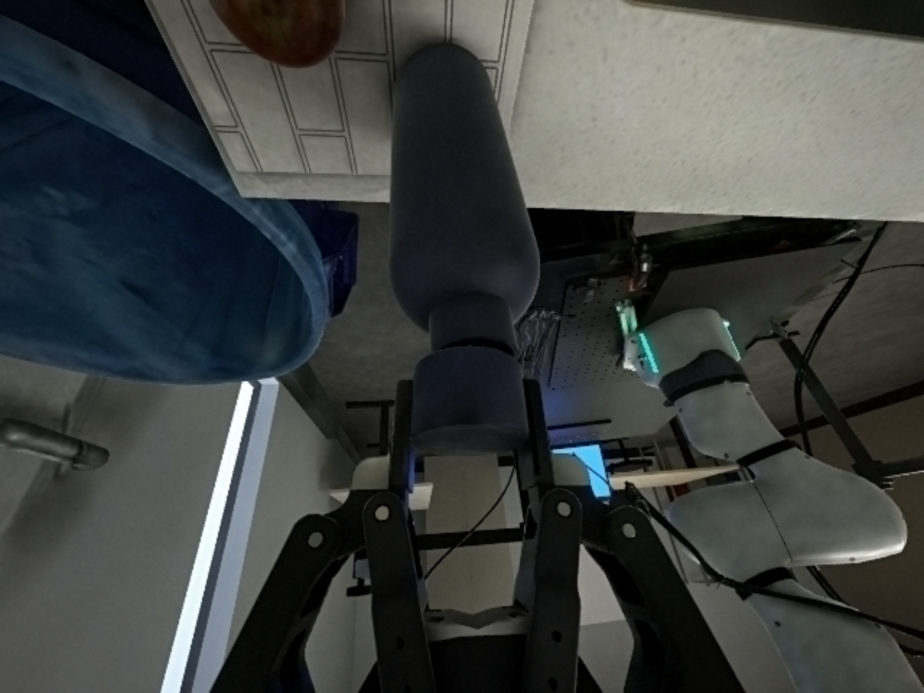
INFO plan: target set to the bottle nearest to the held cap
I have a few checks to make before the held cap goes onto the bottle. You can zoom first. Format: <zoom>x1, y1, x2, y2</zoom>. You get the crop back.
<zoom>340, 300, 550, 510</zoom>
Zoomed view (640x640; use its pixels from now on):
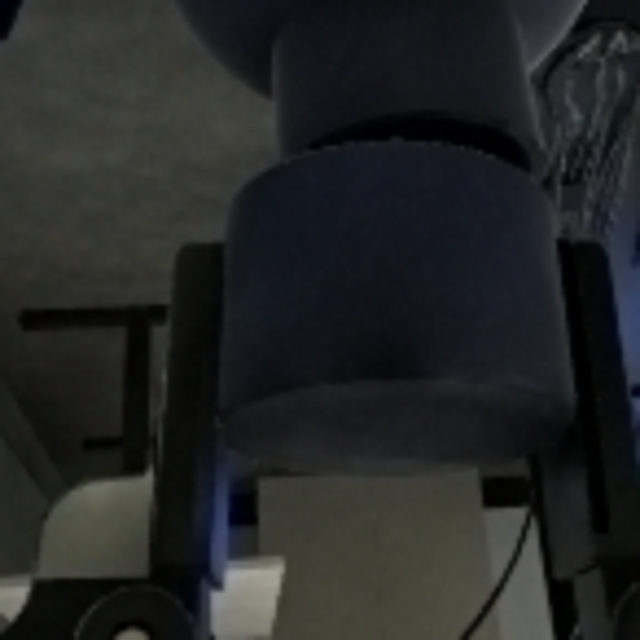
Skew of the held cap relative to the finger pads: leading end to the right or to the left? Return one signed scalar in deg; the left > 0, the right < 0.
0
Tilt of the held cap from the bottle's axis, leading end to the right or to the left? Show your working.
Leading end at (388, 221)
20 mm back along its center line: (392, 372)
If it were straight, that would be at (404, 372)
The difference has a component of 11.4 px to the left
At about 8.36 px/mm, that's 11.4 / 8.36 = 1.4 mm
Its tail end leans asin(1.4 / 20) = 4° that way, so its leading end points to the right
Answer: right
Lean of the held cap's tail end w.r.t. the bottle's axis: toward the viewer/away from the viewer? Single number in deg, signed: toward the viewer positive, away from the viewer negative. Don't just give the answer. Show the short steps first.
Leading end at (388, 221)
20 mm back along its center line: (392, 372)
If it were straight, that would be at (404, 372)
The difference has a component of 0.6 px toward the viewer
At about 2.68 px/mm, that's 0.6 / 2.68 = 0.2 mm
Its tail end leans asin(0.2 / 20) = 1° that way, so its leading end points away from the viewer
Answer: 1
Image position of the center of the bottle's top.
(412, 183)
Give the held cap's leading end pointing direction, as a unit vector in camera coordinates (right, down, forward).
[-0.02, -0.86, 0.52]
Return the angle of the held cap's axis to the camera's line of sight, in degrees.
63°
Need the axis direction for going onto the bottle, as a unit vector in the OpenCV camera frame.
[-0.09, -0.86, 0.51]
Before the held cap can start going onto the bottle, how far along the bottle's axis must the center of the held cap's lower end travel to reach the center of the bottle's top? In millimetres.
7.1 mm
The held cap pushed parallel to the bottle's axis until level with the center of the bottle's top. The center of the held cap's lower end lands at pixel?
(383, 173)
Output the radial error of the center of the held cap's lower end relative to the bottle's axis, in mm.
5.3 mm
